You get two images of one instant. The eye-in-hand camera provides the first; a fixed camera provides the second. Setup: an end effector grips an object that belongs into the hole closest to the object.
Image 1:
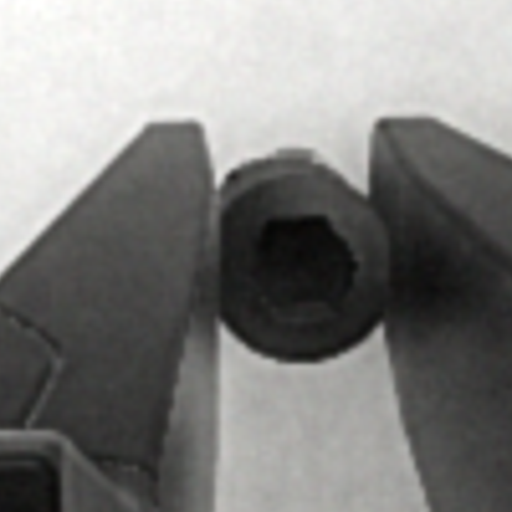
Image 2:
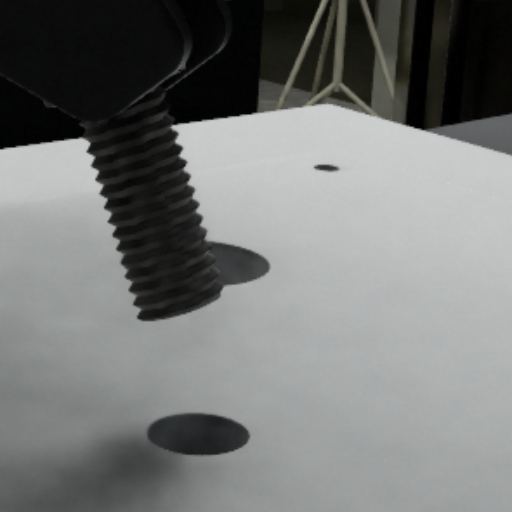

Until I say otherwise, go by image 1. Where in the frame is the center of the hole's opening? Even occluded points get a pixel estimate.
(297, 195)
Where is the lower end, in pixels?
(262, 206)
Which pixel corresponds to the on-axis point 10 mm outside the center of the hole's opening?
(315, 169)
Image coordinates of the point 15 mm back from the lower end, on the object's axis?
(280, 235)
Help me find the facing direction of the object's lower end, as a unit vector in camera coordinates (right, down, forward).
[0.03, 0.01, 1.00]
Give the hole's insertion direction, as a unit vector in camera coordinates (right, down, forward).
[-0.01, 0.35, 0.94]
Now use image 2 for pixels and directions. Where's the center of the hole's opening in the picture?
(198, 432)
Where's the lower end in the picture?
(181, 306)
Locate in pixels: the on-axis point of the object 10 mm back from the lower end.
(150, 199)
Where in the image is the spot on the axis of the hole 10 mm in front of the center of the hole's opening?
(203, 326)
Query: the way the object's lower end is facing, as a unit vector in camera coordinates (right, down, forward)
[0.26, 0.94, 0.20]
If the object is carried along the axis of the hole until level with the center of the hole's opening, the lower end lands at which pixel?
(177, 408)
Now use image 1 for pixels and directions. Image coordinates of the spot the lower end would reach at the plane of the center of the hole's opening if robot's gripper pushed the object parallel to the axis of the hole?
(247, 229)
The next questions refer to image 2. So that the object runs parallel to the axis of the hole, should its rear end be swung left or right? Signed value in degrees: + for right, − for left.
+19
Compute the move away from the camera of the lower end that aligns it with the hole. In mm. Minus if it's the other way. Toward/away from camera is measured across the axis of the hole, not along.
-5
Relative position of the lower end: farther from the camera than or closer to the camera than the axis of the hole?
farther
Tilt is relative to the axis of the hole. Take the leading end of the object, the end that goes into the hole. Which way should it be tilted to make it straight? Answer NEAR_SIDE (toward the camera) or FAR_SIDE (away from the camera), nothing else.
FAR_SIDE
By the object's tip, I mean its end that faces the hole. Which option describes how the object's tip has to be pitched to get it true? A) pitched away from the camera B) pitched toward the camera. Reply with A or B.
A
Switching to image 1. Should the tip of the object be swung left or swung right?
It should be swung left.
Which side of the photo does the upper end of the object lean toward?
The left.
